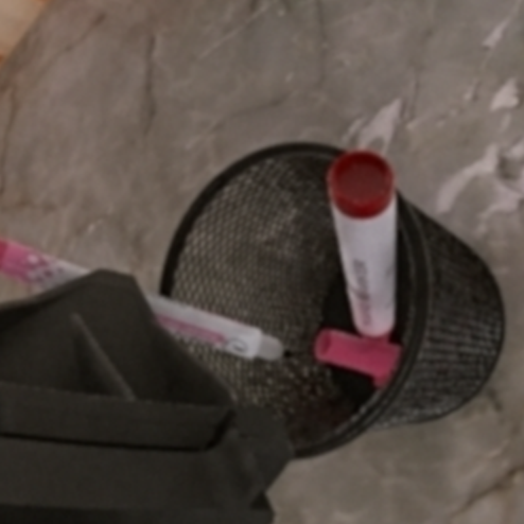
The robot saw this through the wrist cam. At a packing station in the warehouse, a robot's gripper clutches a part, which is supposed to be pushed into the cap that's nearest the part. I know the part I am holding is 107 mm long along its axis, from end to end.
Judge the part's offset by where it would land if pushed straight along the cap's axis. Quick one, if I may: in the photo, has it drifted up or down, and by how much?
Down, 6.5 mm
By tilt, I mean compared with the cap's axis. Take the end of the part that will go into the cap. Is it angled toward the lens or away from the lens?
Toward the lens
